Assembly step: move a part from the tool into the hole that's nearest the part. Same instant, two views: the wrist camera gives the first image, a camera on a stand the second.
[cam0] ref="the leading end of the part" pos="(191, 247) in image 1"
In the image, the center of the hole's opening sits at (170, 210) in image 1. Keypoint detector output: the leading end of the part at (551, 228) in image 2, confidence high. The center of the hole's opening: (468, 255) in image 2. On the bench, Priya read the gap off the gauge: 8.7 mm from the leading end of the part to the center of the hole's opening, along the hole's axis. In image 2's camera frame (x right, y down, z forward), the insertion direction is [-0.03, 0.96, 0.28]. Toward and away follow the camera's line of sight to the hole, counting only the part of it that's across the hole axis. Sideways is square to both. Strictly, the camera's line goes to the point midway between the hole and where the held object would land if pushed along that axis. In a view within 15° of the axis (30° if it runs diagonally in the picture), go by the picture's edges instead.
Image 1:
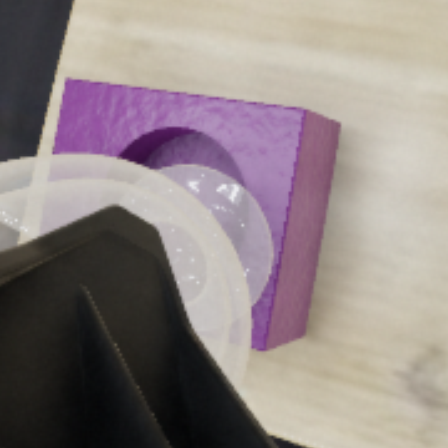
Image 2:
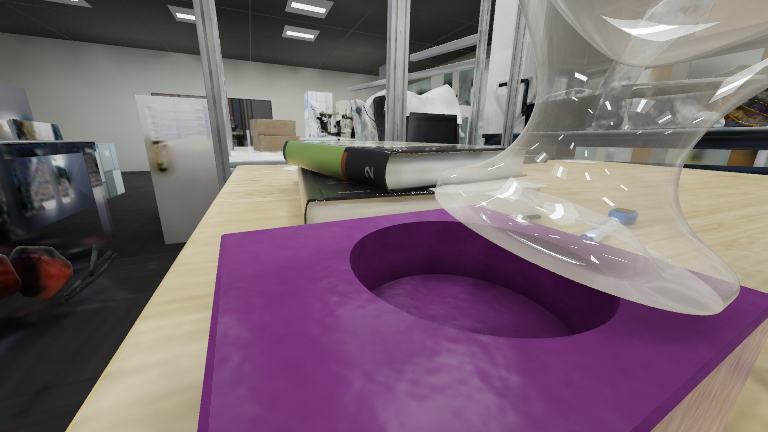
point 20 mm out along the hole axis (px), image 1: (143, 208)
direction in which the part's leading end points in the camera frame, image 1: [0.30, -0.05, 0.95]
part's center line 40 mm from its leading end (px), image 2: (649, 38)
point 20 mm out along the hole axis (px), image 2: (477, 177)
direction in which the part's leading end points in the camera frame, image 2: [-0.25, 0.90, 0.35]
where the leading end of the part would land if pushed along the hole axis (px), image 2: (544, 262)
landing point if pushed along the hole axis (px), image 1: (202, 247)
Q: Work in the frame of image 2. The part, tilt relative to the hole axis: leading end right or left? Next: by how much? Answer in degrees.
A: left, 14°
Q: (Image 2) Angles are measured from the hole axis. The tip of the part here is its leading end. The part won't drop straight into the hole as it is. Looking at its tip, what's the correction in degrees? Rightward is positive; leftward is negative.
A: +14°
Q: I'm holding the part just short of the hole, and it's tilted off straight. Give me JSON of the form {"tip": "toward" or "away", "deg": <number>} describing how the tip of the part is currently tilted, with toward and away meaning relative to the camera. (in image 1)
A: {"tip": "away", "deg": 7}
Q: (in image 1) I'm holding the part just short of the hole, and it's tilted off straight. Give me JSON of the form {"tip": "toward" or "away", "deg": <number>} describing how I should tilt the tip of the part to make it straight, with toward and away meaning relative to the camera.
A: {"tip": "toward", "deg": 7}
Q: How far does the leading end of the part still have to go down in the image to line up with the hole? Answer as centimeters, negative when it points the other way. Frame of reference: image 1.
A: -1.3
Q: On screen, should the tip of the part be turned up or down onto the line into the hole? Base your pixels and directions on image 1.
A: down
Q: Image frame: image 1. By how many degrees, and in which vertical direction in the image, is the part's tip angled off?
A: 12° up
